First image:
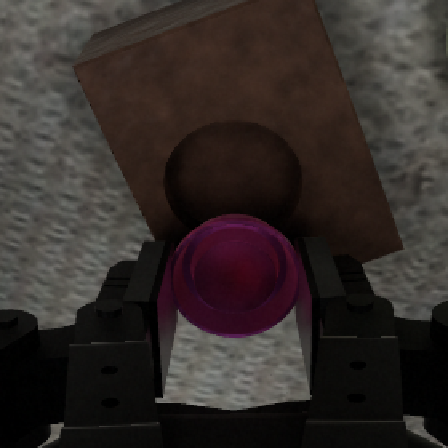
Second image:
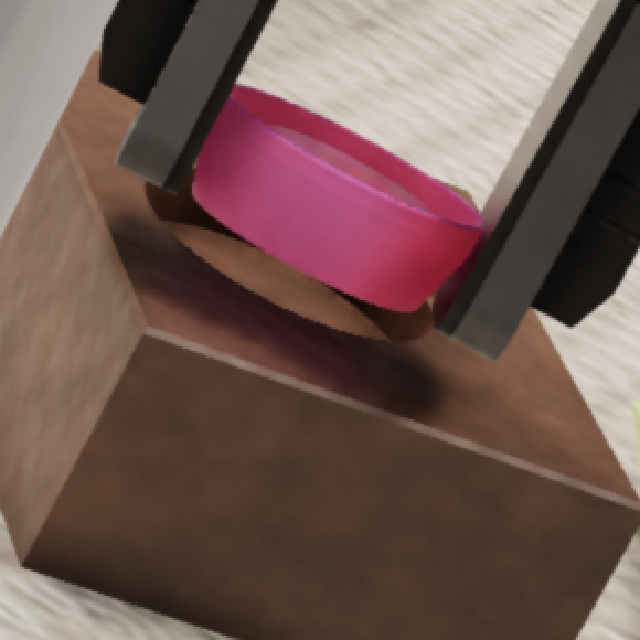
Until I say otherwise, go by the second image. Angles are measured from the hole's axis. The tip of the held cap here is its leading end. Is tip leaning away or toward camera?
toward
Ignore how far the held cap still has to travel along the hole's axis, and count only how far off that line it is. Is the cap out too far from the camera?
No
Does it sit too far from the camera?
No.
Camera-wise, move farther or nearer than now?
Farther
